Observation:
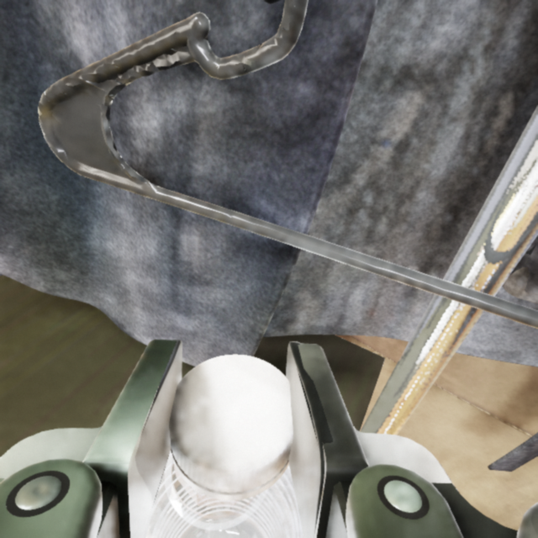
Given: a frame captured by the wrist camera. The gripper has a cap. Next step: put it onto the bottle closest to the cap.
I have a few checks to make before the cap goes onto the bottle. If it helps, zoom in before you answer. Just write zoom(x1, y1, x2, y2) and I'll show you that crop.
zoom(170, 338, 370, 538)
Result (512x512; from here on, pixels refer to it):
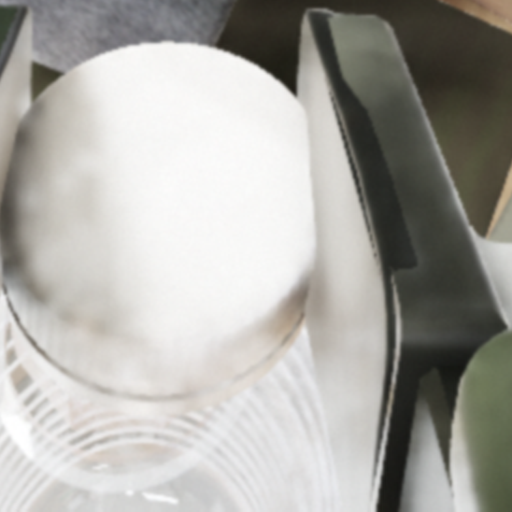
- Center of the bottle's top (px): (126, 281)
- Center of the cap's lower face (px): (163, 243)
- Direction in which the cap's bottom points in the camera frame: [-0.08, 0.80, 0.59]
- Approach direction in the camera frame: [-0.08, 0.75, 0.66]
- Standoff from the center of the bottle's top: 0.0129 m
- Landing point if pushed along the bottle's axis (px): (161, 301)
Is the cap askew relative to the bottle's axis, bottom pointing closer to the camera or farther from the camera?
Closer
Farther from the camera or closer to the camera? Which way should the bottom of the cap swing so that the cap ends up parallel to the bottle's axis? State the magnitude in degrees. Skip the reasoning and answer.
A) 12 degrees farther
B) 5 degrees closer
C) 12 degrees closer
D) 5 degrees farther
D
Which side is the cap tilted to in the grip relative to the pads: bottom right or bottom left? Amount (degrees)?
Right, 1 degree
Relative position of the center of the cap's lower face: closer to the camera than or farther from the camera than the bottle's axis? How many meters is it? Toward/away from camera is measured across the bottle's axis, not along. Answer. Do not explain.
Closer, 0.0021 m
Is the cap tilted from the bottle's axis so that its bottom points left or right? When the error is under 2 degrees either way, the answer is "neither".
neither
